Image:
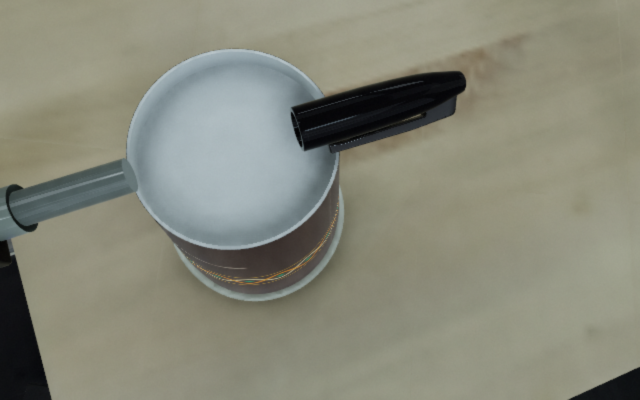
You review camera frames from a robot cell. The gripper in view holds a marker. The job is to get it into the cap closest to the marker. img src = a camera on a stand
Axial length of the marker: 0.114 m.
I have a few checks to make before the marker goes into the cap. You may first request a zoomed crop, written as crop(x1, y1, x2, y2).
crop(0, 0, 390, 390)
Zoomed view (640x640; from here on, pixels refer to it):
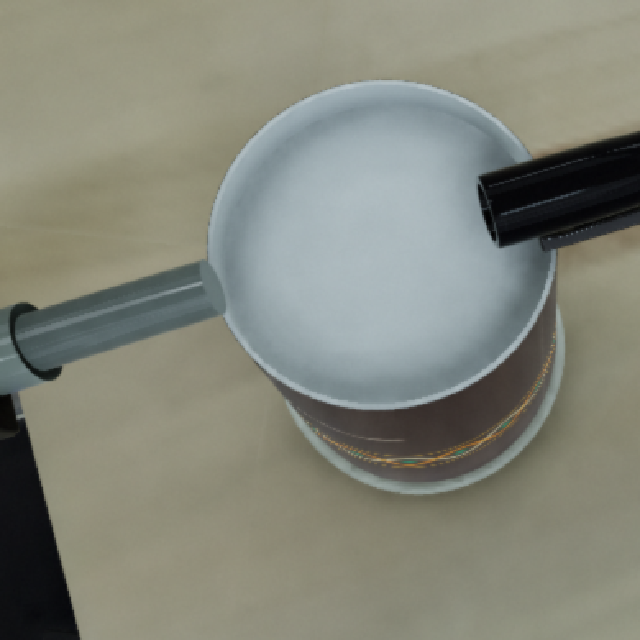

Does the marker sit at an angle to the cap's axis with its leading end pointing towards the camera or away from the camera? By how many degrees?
towards, 2.6°

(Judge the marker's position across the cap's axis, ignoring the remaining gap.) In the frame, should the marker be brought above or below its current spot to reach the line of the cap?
Below

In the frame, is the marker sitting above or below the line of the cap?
Above

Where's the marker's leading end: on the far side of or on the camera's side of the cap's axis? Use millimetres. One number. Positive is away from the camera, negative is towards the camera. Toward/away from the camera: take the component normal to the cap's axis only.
-7.0

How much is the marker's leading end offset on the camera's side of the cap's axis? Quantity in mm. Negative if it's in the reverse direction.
7.0

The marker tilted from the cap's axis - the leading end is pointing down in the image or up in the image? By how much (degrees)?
up, 0.8°
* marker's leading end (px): (213, 287)
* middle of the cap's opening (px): (486, 213)
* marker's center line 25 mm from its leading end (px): (49, 338)
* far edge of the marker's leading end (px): (221, 284)
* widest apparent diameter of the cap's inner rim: 62 px
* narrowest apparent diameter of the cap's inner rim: 8 px
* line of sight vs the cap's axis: 82.7°
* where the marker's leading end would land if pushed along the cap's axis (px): (490, 205)
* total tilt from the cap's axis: 2.8°
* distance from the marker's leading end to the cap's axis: 7.1 mm
